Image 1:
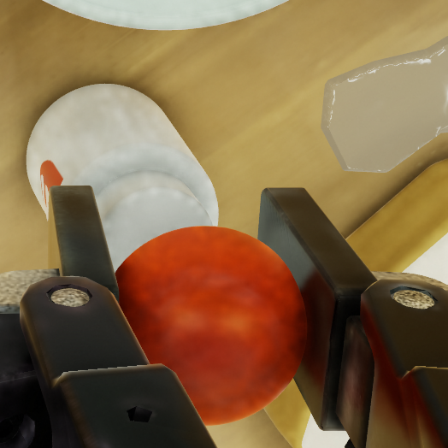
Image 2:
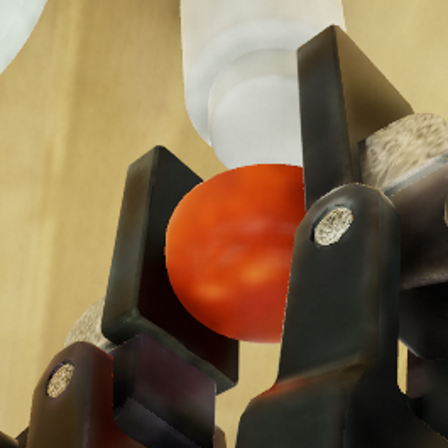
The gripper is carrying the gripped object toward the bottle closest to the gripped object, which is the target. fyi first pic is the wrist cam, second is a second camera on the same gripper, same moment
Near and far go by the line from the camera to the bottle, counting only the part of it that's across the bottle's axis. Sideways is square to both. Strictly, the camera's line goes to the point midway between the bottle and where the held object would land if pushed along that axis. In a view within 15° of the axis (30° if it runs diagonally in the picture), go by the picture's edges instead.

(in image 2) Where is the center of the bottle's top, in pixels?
(272, 133)
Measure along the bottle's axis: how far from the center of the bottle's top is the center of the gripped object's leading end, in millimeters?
29.0 mm
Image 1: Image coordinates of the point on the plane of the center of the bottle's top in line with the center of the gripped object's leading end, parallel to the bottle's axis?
(151, 236)
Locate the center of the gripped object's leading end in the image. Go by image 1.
(198, 314)
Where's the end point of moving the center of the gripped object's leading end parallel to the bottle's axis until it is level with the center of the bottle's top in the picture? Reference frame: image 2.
(260, 129)
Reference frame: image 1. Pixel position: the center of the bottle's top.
(156, 246)
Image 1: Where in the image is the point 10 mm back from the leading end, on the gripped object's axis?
(213, 352)
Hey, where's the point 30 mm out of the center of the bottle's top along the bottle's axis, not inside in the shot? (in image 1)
(206, 329)
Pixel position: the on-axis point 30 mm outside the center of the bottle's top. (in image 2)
(284, 247)
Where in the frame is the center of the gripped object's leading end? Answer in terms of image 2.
(269, 239)
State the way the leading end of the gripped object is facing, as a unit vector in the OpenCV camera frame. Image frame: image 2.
[0.03, -0.69, 0.73]
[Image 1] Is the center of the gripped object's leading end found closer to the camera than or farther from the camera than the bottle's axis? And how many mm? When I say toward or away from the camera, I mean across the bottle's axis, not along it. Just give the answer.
Closer, 2.2 mm
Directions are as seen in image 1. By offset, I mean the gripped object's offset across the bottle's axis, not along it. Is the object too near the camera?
Yes
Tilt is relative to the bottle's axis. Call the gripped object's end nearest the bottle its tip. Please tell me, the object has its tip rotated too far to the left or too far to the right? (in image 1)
Too far to the right.
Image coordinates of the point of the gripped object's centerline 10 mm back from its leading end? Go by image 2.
(271, 292)
